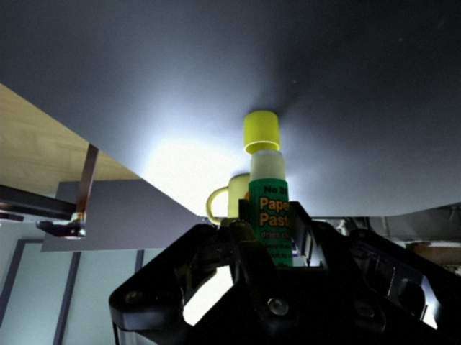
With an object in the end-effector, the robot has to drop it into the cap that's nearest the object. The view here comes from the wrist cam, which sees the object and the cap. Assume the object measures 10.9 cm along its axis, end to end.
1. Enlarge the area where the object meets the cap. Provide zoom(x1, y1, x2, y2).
zoom(170, 90, 360, 280)
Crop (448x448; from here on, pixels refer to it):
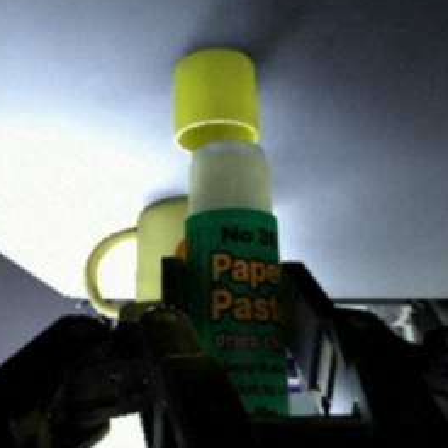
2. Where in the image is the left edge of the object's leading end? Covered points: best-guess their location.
(191, 156)
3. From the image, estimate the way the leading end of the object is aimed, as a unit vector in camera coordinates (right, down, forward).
[0.03, -0.93, 0.36]
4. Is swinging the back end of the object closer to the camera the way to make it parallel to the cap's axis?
No
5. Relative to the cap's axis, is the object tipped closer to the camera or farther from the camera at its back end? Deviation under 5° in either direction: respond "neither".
neither
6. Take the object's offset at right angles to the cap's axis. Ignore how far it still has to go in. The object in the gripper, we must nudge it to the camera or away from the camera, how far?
Away from the camera, 6 mm.
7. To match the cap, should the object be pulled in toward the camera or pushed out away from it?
Pushed out
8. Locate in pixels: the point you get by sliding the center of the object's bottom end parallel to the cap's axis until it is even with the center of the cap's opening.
(226, 131)
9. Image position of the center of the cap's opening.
(216, 139)
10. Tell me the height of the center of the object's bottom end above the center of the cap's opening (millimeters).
9 mm
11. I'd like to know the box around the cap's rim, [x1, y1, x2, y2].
[178, 122, 255, 154]
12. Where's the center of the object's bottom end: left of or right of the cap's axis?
Right
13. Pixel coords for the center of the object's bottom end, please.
(227, 154)
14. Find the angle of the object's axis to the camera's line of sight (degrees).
65°
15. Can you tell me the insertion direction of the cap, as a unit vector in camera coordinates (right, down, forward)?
[0.01, -0.95, 0.32]
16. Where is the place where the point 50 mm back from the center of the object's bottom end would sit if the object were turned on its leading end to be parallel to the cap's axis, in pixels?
(235, 301)
